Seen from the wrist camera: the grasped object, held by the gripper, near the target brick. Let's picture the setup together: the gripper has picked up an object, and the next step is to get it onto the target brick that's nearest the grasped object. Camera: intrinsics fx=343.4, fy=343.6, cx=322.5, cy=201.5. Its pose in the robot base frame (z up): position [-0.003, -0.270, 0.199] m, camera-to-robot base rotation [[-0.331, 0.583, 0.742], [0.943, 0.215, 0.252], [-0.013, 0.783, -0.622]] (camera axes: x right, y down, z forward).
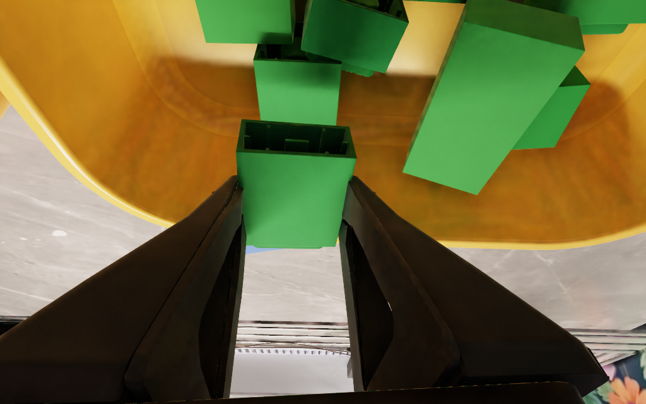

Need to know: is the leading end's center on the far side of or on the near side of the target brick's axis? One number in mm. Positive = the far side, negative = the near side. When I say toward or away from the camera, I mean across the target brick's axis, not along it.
-1

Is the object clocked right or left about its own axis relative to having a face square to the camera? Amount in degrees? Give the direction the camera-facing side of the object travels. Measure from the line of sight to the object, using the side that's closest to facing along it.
Right, 5°

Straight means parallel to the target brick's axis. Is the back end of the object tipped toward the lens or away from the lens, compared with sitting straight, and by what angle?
Toward the lens, 8°

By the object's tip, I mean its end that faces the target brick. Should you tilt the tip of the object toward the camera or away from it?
toward

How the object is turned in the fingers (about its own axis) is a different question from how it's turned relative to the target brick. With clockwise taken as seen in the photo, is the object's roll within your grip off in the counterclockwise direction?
No

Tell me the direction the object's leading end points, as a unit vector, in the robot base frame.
[0.15, -0.05, -0.99]

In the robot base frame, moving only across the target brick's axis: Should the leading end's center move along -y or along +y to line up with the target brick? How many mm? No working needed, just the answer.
0 mm

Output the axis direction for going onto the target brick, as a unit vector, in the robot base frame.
[0.00, 0.00, -1.00]

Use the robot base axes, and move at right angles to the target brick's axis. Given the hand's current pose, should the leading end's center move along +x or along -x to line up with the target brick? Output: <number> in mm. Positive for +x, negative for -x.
1

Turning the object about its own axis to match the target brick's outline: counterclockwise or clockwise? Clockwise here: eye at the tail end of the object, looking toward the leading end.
Counterclockwise

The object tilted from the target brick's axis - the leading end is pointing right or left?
Left

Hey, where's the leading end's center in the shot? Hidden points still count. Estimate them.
(292, 172)

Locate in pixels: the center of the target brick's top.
(298, 106)

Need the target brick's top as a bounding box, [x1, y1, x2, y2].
[252, 59, 342, 144]

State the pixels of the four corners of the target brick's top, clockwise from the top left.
(252, 59), (342, 63), (335, 144), (262, 141)

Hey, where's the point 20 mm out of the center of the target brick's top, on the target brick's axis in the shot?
(295, 140)

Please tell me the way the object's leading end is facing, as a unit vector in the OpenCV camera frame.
[-0.08, -0.70, 0.71]

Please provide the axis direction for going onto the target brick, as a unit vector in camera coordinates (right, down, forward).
[0.01, -0.78, 0.62]

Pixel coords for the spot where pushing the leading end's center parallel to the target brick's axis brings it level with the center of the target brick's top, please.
(298, 105)
